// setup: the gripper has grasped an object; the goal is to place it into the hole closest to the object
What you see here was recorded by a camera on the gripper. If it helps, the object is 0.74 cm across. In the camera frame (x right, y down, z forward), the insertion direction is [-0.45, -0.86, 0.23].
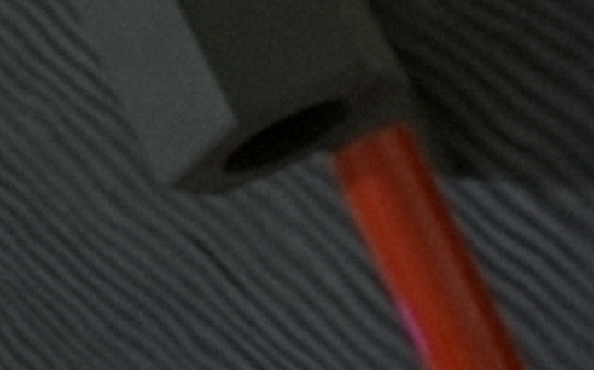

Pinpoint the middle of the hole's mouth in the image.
(289, 136)
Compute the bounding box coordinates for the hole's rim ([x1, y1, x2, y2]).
[221, 97, 355, 174]
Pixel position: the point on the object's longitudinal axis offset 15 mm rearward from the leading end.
(446, 304)
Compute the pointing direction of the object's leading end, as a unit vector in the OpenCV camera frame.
[-0.42, -0.89, 0.16]
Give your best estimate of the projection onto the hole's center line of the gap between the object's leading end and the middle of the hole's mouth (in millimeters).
4 mm
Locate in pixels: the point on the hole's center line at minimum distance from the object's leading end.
(309, 174)
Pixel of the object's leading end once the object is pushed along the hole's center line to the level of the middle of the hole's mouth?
(348, 104)
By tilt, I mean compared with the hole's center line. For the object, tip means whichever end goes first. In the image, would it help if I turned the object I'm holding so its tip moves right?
No
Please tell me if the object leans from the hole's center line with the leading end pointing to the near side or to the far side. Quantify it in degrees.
Near side, 4°
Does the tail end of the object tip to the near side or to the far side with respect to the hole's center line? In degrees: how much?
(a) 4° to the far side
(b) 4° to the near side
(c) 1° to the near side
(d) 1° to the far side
a
